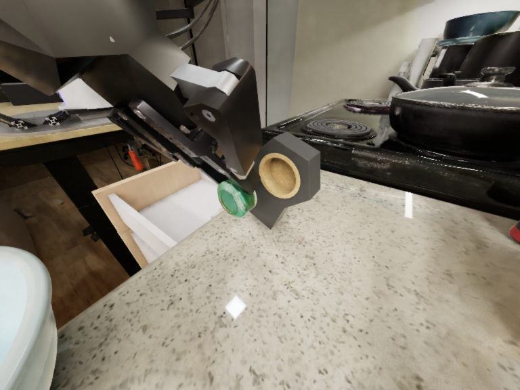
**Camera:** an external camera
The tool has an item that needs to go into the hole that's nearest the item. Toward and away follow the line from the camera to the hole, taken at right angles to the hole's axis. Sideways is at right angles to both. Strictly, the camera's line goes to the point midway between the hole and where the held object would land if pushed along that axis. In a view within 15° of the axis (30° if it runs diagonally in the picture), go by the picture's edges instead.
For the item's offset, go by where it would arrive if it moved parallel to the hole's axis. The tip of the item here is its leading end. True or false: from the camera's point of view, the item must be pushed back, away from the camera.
False
